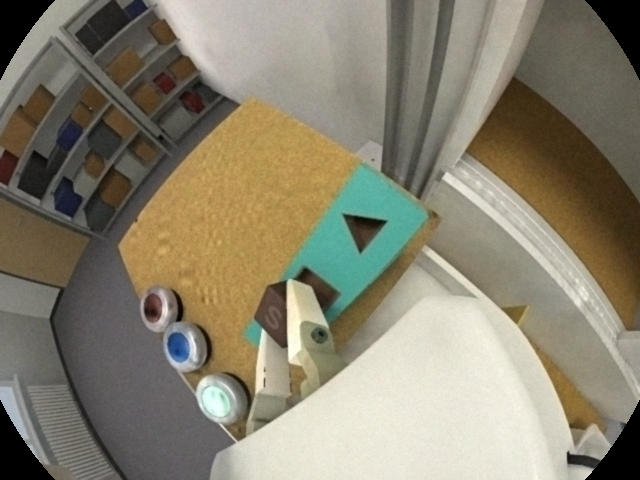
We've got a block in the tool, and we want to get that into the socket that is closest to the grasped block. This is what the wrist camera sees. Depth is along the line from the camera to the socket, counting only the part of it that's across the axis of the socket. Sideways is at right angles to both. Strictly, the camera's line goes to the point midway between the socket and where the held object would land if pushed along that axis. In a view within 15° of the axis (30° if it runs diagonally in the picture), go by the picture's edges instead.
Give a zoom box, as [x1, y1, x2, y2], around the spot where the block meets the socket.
[260, 250, 390, 380]
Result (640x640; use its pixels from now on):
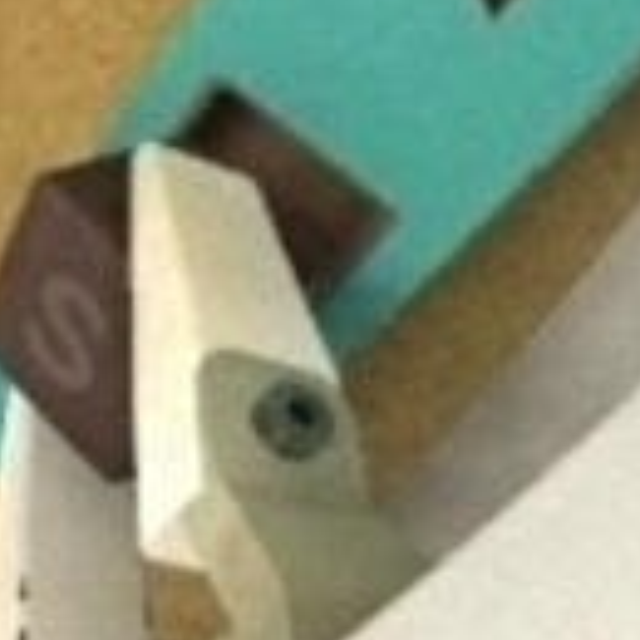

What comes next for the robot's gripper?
Tilt the block's rear end 19 deg right and 6 deg to the far side, pivoting on its leading end. Twist it 10 deg clockwise, as seen from its rear end. Shift the block 0.7 mm left. Then slide it straight in.

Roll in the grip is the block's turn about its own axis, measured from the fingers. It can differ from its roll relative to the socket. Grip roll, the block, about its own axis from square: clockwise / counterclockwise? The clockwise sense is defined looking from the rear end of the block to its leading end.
Counterclockwise

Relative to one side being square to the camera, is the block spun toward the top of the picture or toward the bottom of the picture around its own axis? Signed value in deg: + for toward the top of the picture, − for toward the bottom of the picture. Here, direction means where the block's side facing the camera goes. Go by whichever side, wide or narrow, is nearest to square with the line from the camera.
30

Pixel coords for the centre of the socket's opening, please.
[250, 216]

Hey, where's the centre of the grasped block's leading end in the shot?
[215, 274]

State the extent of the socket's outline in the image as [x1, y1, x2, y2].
[121, 81, 393, 337]

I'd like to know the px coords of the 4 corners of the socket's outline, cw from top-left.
[219, 81], [393, 216], [280, 337], [121, 214]

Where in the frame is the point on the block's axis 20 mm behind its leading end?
[128, 311]

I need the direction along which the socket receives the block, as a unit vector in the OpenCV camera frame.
[0.33, -0.32, 0.89]

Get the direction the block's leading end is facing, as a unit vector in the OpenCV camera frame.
[0.54, -0.05, 0.84]

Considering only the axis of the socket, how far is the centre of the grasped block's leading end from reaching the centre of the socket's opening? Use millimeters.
16.5 mm

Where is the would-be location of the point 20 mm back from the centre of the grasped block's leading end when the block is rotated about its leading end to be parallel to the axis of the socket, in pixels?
[158, 352]

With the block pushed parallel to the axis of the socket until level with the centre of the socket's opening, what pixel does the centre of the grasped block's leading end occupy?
[254, 218]

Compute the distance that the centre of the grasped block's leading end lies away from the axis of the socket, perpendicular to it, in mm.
0.7
